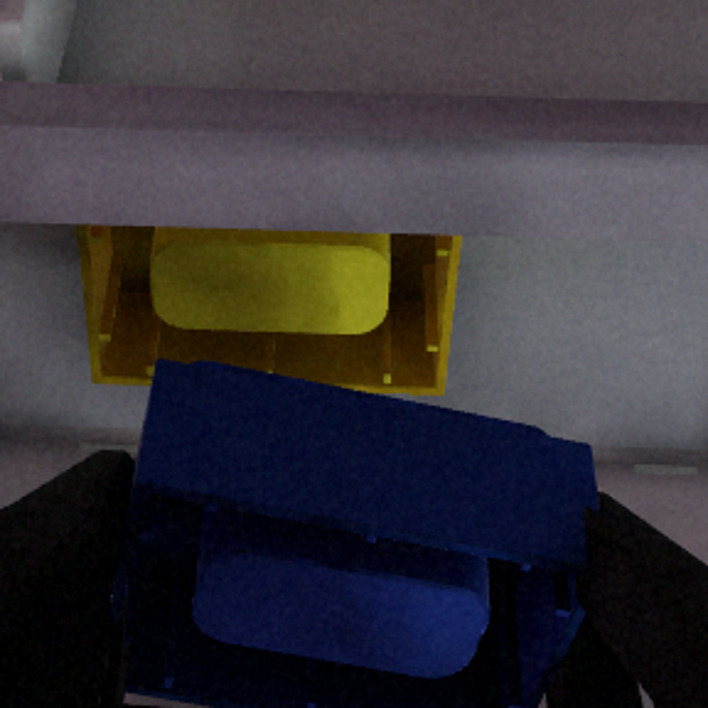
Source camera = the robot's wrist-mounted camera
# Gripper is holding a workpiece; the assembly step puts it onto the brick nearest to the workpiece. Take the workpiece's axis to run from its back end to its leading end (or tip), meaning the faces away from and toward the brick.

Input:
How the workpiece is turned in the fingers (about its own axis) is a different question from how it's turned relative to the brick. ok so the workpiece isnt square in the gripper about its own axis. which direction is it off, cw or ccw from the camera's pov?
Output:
cw
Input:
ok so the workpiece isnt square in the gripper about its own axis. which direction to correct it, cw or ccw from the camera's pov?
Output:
ccw
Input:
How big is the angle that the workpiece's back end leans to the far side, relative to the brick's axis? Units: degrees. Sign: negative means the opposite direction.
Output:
-4
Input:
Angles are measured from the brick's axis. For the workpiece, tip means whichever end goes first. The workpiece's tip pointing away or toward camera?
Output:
away
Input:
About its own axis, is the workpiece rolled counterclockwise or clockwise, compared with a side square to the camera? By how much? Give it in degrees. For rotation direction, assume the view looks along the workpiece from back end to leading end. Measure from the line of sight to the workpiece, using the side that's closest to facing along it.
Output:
Clockwise, 12 degrees
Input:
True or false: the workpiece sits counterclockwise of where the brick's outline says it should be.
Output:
False.
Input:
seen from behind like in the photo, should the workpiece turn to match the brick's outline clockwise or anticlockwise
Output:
anticlockwise
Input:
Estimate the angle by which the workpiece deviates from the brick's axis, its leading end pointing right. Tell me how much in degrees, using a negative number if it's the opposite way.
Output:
1
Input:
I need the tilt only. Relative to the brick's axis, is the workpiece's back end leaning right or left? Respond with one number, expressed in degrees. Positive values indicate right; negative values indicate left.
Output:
-1
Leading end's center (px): [345, 477]
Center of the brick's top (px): [268, 300]
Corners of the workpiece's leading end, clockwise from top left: [181, 352], [559, 428], [488, 588], [144, 524]
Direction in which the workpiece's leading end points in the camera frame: [0.03, -0.69, 0.72]
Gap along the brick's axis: 31.5 mm
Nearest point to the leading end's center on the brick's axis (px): [257, 477]
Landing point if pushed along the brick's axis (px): [347, 300]
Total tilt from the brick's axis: 4 degrees
